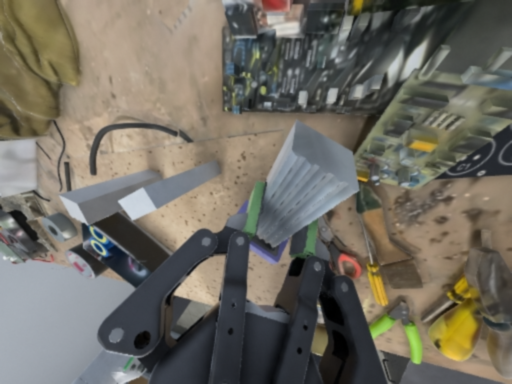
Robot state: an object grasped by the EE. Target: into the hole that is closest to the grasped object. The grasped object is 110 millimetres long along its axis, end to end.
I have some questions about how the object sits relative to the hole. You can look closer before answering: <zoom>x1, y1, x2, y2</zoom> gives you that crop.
<zoom>190, 120, 340, 270</zoom>
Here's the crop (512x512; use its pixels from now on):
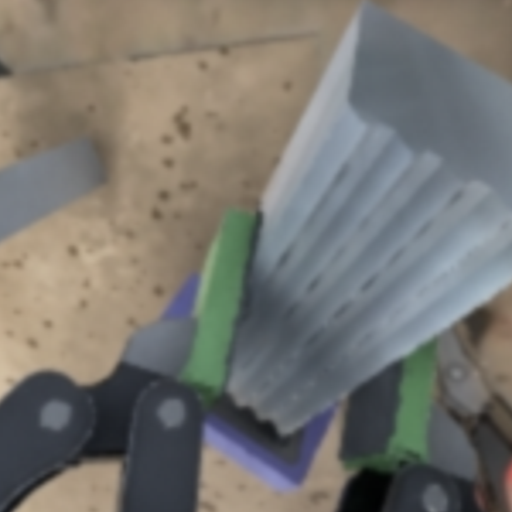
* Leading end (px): (247, 362)
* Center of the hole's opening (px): (251, 377)
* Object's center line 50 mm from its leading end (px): (306, 290)
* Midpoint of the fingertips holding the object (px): (322, 263)
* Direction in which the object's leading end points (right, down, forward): [-0.25, 0.51, 0.82]
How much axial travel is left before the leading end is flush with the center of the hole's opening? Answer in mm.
Hard to tell from this far: roughly 11 to 32 mm. A closer look would help.
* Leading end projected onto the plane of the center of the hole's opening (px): (233, 376)
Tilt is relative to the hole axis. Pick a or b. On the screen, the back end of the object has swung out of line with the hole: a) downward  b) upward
b
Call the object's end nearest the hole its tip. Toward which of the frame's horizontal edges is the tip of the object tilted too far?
Toward the bottom edge
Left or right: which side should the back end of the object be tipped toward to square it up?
Left
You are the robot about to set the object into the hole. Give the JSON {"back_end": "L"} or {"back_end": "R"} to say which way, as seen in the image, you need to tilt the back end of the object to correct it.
{"back_end": "L"}
